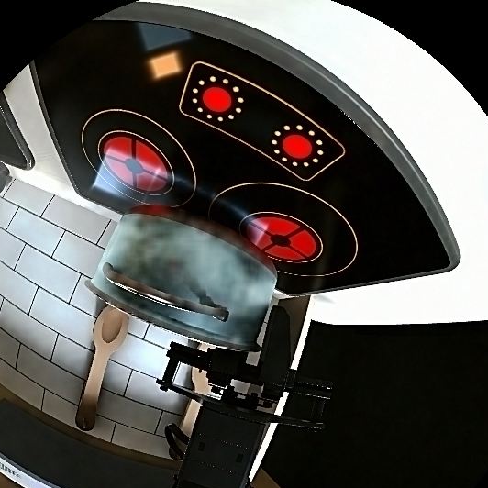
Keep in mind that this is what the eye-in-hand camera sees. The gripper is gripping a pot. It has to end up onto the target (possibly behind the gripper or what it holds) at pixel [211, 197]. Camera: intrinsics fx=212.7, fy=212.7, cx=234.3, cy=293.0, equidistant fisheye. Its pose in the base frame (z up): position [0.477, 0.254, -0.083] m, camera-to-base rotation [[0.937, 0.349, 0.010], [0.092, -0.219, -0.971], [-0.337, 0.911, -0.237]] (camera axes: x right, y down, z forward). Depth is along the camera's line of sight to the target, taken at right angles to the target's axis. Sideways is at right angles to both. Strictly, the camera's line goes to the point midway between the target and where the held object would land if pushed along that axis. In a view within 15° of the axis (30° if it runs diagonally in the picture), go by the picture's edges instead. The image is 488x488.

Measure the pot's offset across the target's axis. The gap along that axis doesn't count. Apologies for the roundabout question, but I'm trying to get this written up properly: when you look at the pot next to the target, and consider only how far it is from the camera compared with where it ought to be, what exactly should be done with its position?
Move it closer to the camera
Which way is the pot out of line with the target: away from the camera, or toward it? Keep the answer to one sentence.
It is out of line away from the camera.
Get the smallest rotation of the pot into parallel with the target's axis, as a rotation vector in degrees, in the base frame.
[-9, 1, 0]
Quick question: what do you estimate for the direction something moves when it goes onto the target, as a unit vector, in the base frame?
[0.00, 0.00, -1.00]
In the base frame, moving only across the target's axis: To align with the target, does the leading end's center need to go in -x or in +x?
-x
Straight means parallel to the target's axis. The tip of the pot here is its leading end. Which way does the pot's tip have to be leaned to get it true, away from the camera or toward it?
Away
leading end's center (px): (202, 242)
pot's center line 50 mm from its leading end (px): (174, 311)
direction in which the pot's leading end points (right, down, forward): [0.36, -0.93, 0.08]
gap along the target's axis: 21 mm
